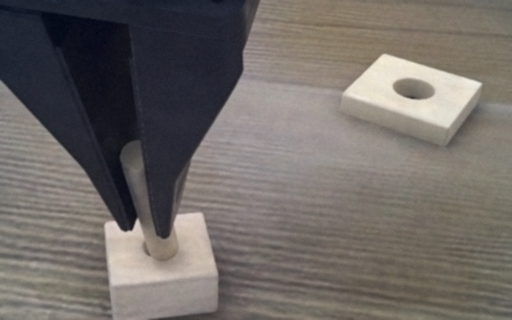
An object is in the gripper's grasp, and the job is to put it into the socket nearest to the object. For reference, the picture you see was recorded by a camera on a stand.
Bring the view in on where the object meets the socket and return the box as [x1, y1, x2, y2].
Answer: [110, 220, 210, 320]
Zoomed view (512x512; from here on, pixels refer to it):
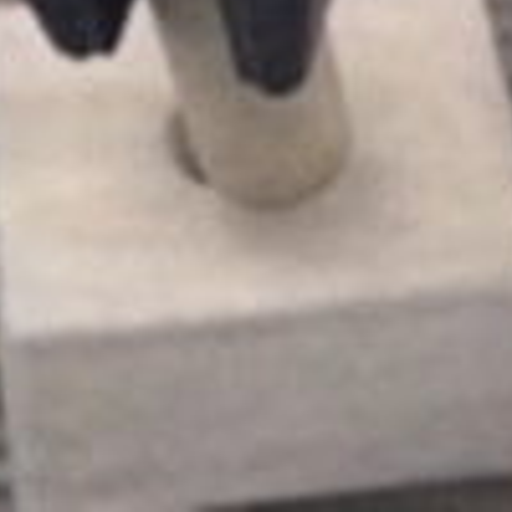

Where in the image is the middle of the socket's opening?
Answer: [255, 130]

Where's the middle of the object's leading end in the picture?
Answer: [276, 145]

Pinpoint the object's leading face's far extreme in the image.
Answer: [271, 76]

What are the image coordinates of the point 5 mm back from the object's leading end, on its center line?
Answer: [264, 103]

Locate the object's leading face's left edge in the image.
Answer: [197, 152]

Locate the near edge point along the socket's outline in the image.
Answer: [256, 188]

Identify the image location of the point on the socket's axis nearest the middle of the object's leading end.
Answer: [254, 98]

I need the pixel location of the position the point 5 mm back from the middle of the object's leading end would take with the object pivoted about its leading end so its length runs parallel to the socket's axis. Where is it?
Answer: [274, 77]

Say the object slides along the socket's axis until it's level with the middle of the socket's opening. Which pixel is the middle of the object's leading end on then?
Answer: [276, 177]

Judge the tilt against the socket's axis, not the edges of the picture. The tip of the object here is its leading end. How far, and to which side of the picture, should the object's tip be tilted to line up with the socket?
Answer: 7° to the left

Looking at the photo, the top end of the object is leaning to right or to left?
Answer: left

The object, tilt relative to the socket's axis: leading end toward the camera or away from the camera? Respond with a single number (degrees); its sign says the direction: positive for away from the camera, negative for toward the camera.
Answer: 20

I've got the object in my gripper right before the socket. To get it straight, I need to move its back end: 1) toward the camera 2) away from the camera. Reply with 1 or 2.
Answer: 2

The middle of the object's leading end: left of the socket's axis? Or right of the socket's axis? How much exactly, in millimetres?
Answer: 1 mm right

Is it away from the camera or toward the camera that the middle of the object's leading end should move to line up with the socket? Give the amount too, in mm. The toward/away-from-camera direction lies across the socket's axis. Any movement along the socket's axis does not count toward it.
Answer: 4 mm away
